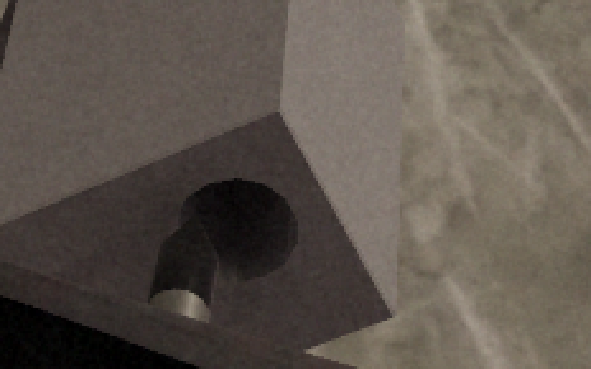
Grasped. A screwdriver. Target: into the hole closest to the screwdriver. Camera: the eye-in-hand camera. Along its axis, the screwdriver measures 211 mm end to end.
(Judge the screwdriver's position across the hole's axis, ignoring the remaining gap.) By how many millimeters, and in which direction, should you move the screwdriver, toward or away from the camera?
2.9 mm away from the camera

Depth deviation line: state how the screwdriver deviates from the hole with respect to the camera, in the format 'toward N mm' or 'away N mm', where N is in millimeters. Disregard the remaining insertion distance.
toward 2.9 mm

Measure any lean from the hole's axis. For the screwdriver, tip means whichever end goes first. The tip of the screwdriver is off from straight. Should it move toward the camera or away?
away

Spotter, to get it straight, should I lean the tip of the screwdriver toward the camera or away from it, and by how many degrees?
Away from the camera, 4°
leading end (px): (193, 220)
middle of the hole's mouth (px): (236, 231)
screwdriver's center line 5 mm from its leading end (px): (188, 252)
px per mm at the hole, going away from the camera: 8.6
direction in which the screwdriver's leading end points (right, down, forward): [0.10, -0.75, 0.65]
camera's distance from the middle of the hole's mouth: 26.1 cm
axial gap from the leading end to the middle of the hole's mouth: 3.3 mm
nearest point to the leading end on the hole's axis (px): (234, 250)
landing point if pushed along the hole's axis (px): (196, 200)
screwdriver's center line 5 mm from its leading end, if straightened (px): (190, 250)
